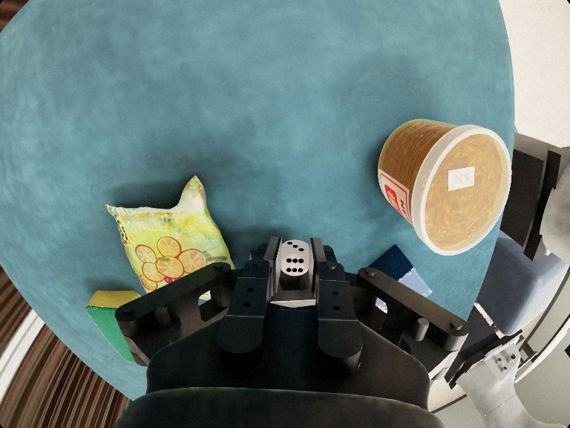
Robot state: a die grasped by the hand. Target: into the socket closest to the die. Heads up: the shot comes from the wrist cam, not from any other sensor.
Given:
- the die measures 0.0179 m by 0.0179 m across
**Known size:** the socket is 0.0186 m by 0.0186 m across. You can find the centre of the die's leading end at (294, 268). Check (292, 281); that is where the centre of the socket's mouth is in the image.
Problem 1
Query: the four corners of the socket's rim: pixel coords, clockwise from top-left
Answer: (276, 272), (301, 272), (308, 289), (281, 290)

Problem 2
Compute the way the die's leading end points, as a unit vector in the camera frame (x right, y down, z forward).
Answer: [-0.01, 0.91, 0.42]

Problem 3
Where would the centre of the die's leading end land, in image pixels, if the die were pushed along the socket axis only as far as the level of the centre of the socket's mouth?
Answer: (292, 278)

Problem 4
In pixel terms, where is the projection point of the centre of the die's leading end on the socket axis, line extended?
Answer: (294, 270)

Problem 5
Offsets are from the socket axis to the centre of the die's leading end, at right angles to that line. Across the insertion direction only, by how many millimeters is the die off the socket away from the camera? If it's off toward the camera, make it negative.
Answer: +2.3 mm

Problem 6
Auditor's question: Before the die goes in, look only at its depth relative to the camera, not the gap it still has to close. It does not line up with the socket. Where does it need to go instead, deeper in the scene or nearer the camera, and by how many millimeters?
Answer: Nearer the camera, 2.3 mm

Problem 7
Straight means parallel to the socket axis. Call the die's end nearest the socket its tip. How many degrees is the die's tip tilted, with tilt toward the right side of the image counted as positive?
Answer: 8°

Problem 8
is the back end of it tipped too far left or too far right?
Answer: left

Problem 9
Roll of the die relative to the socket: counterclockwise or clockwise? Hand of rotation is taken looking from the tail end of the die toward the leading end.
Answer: Clockwise

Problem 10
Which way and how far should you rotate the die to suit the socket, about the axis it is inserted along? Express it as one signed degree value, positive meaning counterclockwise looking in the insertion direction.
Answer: +14°

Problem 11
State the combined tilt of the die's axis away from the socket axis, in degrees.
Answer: 8°
